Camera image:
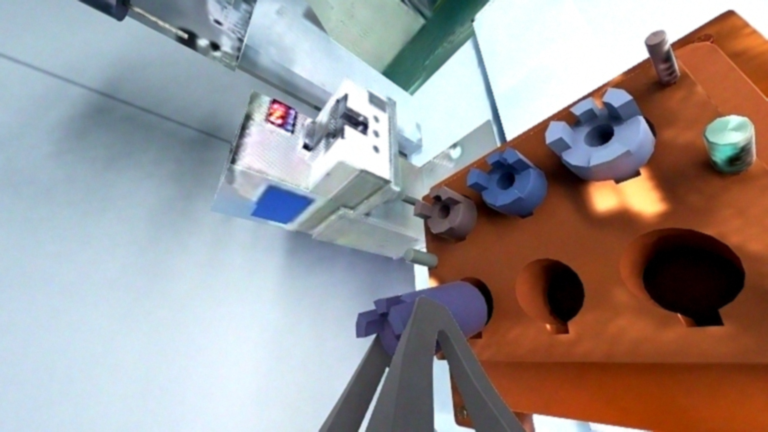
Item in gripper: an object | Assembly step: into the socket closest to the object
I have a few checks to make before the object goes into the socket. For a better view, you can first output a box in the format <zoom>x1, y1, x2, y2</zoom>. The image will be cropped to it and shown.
<zoom>320, 200, 520, 400</zoom>
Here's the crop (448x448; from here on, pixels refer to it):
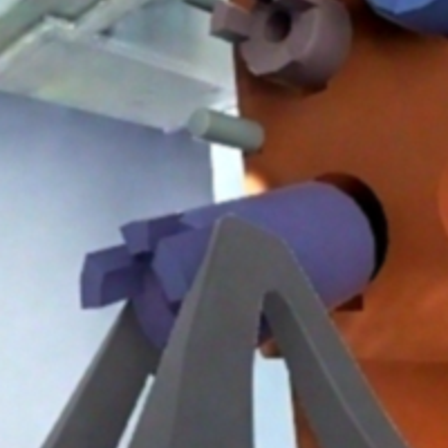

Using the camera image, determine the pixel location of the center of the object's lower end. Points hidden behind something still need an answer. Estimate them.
(320, 239)

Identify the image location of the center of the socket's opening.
(337, 239)

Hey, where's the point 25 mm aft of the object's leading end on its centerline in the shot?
(260, 261)

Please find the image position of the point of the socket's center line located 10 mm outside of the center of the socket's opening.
(312, 235)

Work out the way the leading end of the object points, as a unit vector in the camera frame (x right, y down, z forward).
[0.72, 0.04, 0.69]

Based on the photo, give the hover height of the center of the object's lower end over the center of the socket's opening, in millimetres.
7

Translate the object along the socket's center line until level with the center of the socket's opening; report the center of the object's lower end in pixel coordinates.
(337, 241)

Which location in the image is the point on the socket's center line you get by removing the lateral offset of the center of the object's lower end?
(320, 236)

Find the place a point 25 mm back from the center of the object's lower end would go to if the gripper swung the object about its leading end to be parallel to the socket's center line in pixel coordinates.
(249, 229)

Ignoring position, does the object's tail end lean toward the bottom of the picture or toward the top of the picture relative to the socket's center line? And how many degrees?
14 degrees down

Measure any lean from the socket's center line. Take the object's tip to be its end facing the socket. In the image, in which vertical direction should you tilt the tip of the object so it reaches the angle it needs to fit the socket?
Down

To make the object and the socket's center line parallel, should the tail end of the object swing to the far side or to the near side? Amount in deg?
7 degrees to the far side

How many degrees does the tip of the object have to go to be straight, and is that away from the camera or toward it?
7°, toward the camera
